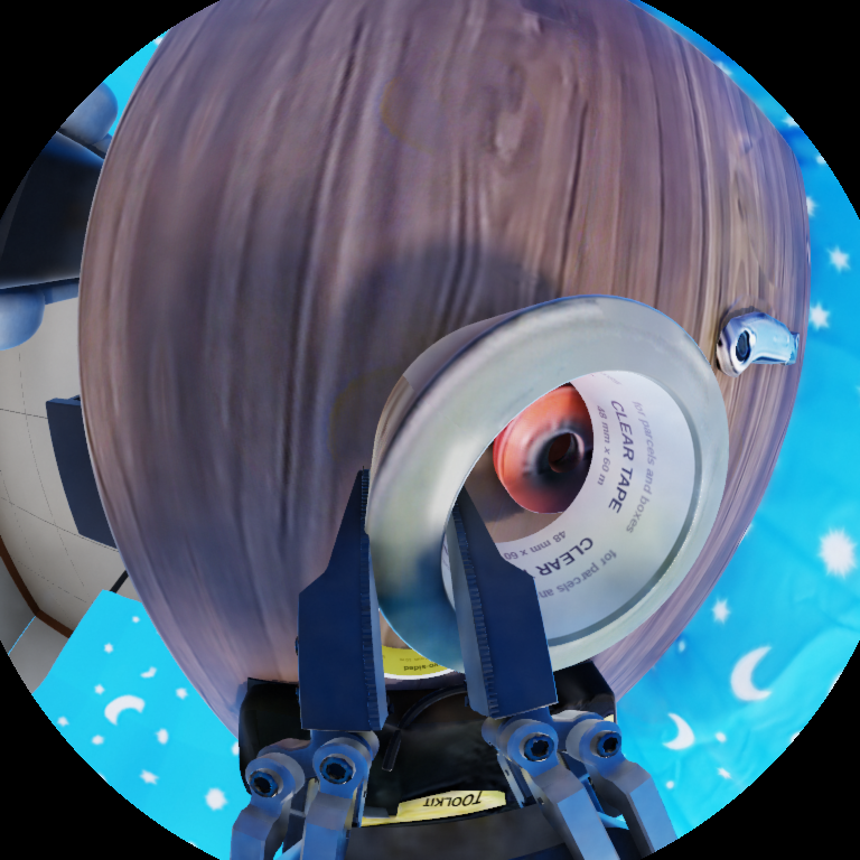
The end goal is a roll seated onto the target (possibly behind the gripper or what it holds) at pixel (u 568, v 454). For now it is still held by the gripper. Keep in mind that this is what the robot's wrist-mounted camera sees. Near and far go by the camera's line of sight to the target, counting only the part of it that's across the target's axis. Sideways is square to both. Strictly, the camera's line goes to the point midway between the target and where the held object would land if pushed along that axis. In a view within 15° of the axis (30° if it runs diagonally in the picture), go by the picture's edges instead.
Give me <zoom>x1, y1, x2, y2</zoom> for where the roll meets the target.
<zoom>300, 300, 710, 710</zoom>
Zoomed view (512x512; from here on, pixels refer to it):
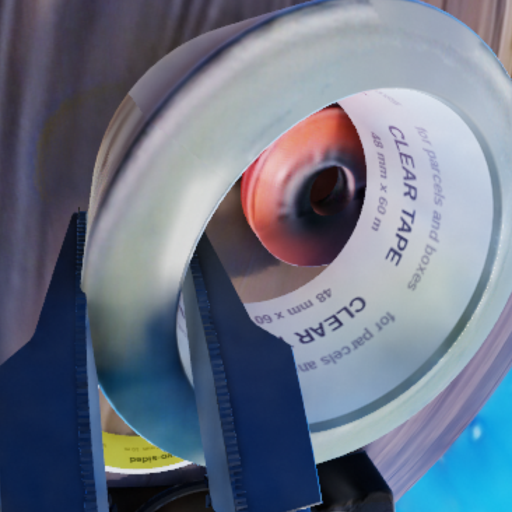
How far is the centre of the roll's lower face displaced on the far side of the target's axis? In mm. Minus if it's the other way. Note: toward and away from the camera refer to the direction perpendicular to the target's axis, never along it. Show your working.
Leading end at x=266, y=198, target at x=335, y=193
Gap along the axis ≈ 8.8 mm
Pushed straight on, it lands at x=257, y=188
Its miss has a component of 60.8 px closer to the camera
Scale that way ≈ 2.19 px/mm
Offset = 60.8 / 2.19 = 27.8 mm
So: -27.8
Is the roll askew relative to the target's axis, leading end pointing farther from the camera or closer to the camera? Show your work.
If it were straight, the roll would be seen about 33° from end-on
It's seen about 29° from end-on
Its tail end leans 33 - 29 = 4° closer to the camera, so its leading end points farther from the camera
So: farther
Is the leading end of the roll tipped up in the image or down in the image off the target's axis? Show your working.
Leading end at x=266, y=198
50 mm back along its center line: x=342, y=264
If it were straight, that would be at x=339, y=282
The difference has a component of 15.5 px up in the image
At about 4.28 px/mm, that's 15.5 / 4.28 = 3.6 mm
Its tail end leans asin(3.6 / 50) = 4° that way, so its leading end points down in the image
So: down
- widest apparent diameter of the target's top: 172 px
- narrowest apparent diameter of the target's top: 133 px
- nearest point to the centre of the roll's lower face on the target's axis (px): x=346, y=202
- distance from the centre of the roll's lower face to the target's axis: 33.1 mm
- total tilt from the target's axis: 6 degrees
